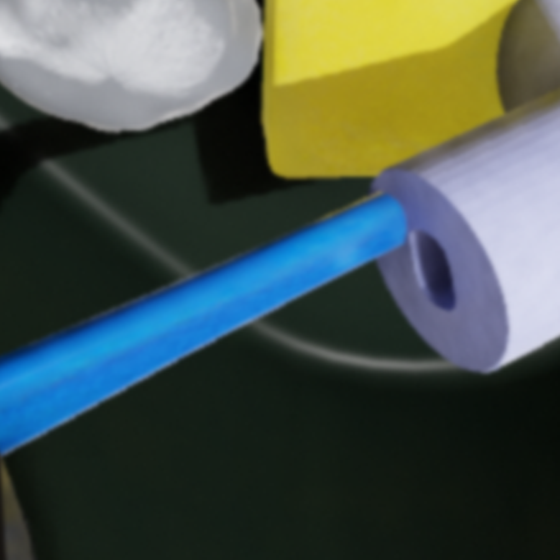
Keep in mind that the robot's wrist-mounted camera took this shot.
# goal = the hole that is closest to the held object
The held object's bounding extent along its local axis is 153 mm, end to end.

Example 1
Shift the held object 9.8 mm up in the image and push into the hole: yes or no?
No. That move goes the wrong way. Move the held object 9.8 mm down in the image. Then push it straight in.
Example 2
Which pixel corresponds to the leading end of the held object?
[398, 214]
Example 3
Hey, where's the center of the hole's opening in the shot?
[432, 270]
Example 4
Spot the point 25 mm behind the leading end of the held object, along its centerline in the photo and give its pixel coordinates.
[263, 280]
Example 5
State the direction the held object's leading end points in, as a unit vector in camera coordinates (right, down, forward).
[0.88, -0.37, 0.29]
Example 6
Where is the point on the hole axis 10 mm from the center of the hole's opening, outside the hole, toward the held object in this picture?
[378, 296]
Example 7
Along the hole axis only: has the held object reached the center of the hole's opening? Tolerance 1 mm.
yes
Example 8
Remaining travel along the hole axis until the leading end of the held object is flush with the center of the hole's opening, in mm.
0.6 mm
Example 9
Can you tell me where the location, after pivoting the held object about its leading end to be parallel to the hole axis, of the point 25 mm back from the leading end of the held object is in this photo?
[261, 279]
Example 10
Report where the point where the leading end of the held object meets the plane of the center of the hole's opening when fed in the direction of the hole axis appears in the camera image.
[401, 212]
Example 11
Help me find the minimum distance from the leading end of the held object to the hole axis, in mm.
9.8
